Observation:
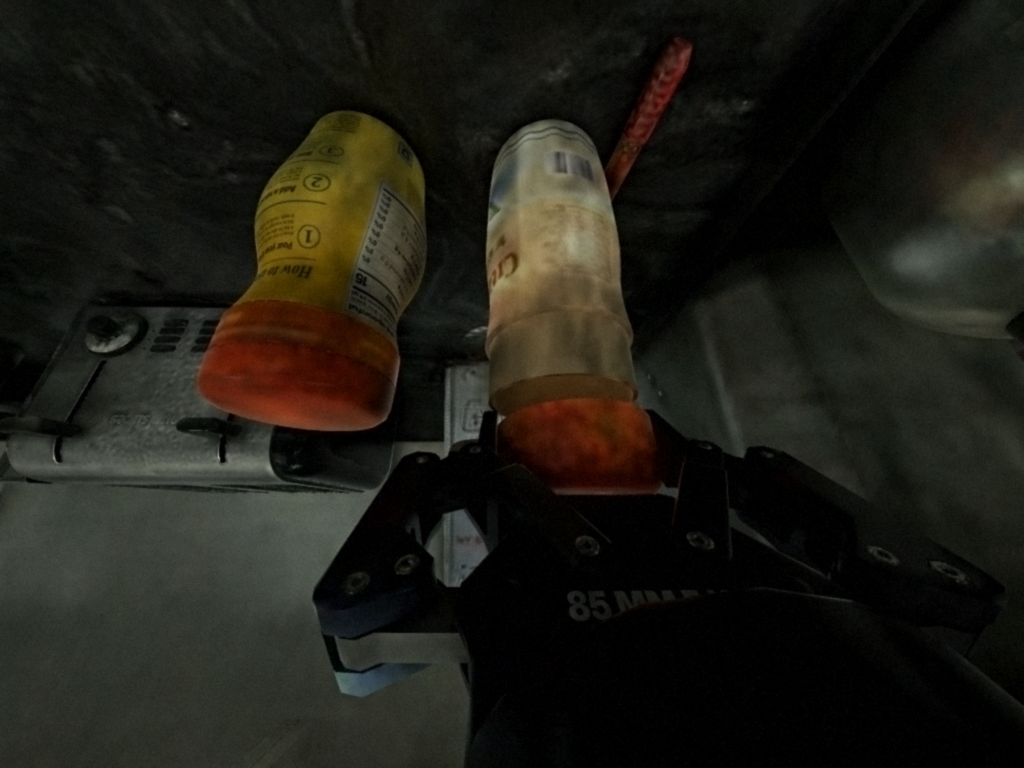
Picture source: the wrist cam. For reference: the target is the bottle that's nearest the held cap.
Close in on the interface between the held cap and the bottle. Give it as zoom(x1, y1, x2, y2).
zoom(370, 250, 690, 570)
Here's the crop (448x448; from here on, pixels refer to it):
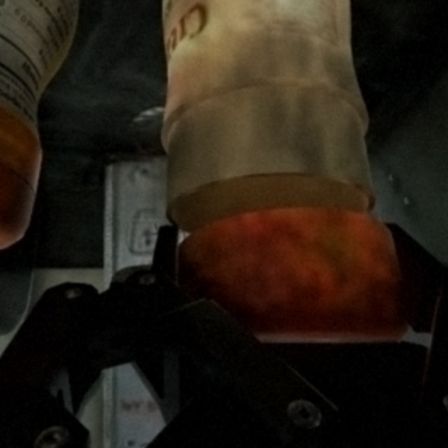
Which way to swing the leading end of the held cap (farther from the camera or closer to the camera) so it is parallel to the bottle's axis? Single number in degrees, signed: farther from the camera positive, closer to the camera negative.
-5
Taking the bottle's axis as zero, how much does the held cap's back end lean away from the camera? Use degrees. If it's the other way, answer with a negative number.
-5
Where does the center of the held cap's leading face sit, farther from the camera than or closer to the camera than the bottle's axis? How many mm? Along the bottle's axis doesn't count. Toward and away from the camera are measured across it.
14.0 mm farther
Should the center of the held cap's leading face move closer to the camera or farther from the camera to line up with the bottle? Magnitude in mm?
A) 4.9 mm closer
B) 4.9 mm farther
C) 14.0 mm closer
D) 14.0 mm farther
C
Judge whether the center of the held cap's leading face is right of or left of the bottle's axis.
right
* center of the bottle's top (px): (266, 215)
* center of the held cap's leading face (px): (280, 252)
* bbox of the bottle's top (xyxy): [165, 172, 374, 242]
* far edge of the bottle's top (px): (269, 242)
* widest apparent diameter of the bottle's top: 208 px
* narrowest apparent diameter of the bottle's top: 69 px
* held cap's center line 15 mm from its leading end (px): (284, 293)
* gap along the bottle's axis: 9.6 mm
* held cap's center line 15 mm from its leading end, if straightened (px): (283, 294)
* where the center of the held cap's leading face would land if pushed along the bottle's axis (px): (278, 226)
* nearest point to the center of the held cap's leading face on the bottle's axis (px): (268, 242)
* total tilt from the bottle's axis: 6 degrees
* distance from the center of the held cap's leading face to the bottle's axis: 14.5 mm
